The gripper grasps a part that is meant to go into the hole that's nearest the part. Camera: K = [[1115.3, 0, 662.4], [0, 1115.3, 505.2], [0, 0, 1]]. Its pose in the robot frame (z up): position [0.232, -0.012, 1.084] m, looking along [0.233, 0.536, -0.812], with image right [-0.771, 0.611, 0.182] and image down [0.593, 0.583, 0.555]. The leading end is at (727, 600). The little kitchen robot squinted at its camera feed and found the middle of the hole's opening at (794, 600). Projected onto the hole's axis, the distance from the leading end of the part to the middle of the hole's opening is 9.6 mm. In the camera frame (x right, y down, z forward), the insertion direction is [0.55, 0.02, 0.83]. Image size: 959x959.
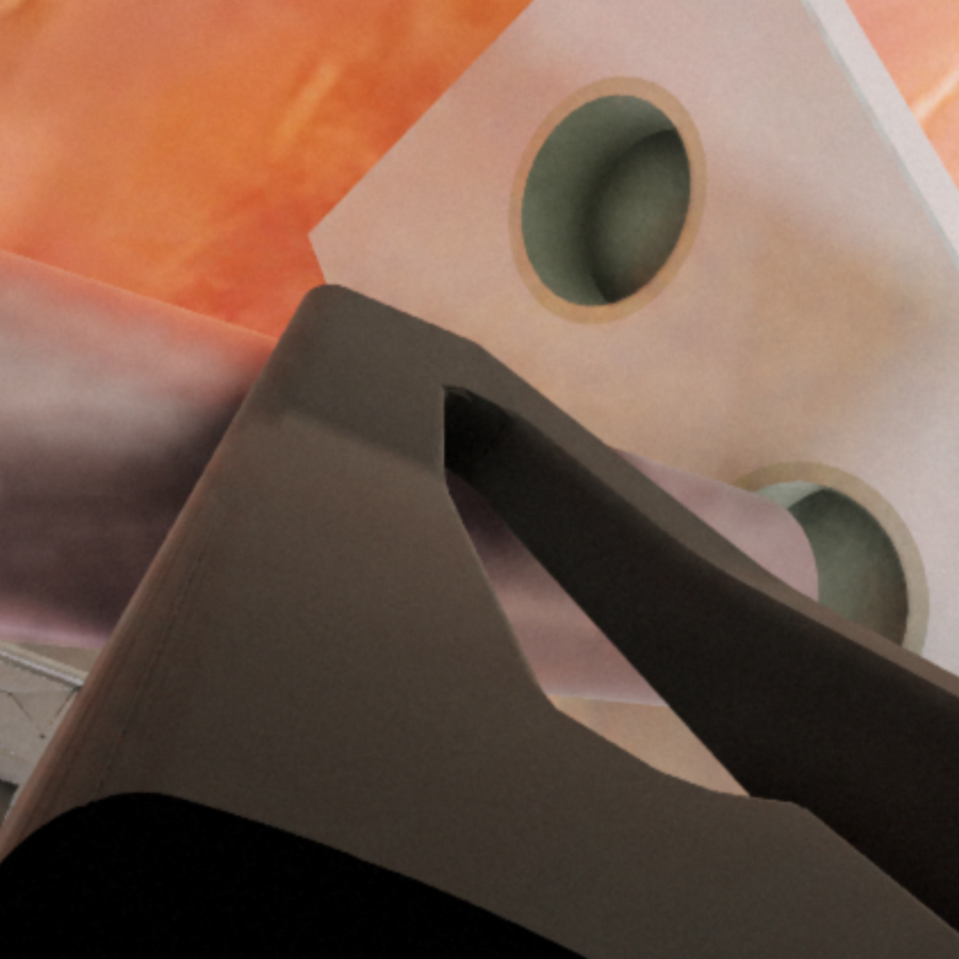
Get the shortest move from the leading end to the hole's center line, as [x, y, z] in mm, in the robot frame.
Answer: [-1.9, 0.8, 1.9]

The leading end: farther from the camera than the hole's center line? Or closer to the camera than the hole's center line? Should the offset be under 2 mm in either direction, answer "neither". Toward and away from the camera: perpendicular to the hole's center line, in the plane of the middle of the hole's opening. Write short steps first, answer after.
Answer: Leading end at (727, 600), hole at (794, 600)
Gap along the axis ≈ 9.6 mm
Pushed straight in, it lands at (772, 595)
Its miss has a component of 21.8 px farther from the camera
Scale that way ≈ 8.18 px/mm
Offset = 21.8 / 8.18 = 2.7 mm
Answer: farther

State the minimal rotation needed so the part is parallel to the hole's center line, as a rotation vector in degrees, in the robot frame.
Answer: [-14, -4, 0]

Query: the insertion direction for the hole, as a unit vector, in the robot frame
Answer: [-0.22, 0.79, -0.57]

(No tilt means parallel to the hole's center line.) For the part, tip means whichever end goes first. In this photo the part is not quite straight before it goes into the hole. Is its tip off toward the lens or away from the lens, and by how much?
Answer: Toward the lens, 9°

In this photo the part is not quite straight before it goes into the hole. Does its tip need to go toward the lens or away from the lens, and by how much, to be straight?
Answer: Away from the lens, 9°

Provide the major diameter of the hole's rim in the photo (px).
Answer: 239

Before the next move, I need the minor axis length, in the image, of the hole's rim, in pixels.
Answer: 212

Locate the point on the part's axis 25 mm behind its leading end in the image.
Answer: (542, 561)

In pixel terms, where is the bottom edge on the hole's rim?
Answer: (809, 720)

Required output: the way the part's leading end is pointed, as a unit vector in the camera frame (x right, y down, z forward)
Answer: [0.68, 0.19, 0.70]

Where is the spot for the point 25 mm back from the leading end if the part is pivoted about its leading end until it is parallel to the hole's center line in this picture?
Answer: (577, 616)
